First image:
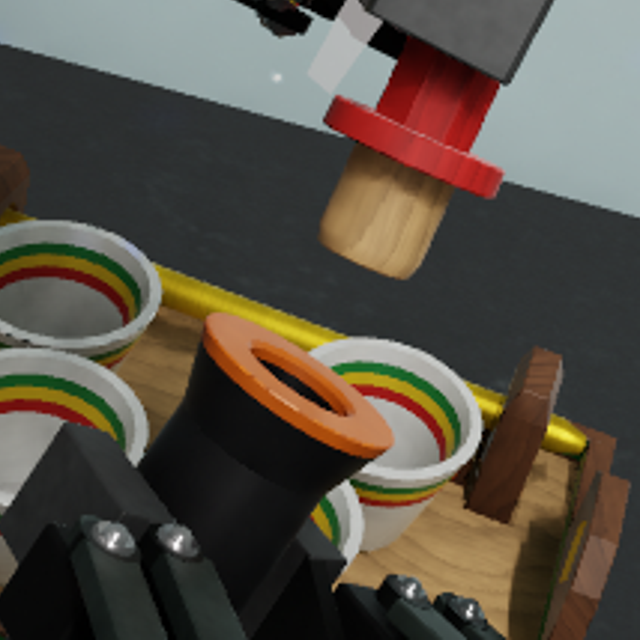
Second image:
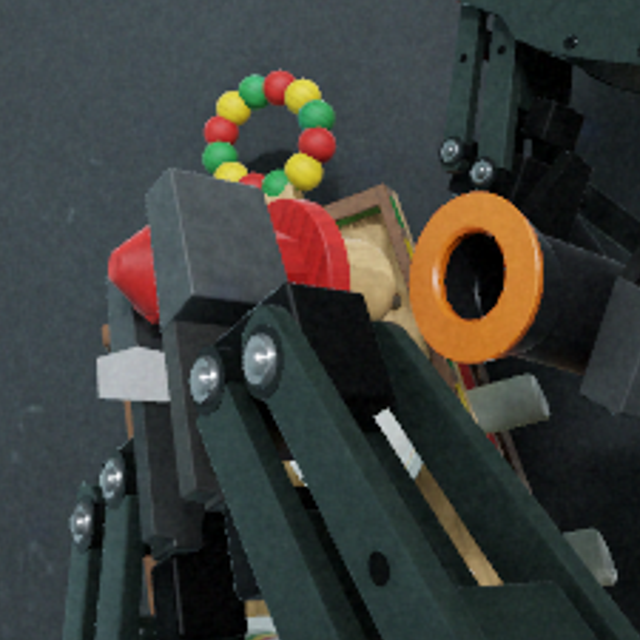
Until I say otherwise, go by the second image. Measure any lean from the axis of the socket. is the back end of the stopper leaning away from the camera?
no

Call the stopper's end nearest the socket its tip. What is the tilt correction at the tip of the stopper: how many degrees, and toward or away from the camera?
5° toward the camera

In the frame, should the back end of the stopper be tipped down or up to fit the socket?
up

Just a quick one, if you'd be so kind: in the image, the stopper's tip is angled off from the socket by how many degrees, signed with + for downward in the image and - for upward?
-9°

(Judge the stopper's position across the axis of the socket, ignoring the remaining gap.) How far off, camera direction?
5.2 mm too far from the camera.

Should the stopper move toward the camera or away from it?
toward

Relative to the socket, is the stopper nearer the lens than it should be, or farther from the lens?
Farther

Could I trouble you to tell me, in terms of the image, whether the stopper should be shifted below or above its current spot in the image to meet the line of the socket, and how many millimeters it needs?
Above, 6.4 mm

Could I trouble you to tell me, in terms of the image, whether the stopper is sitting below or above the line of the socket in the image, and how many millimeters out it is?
Below, 6.4 mm

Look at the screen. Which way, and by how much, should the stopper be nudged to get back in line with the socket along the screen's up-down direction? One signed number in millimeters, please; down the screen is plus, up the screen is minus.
-6.4 mm
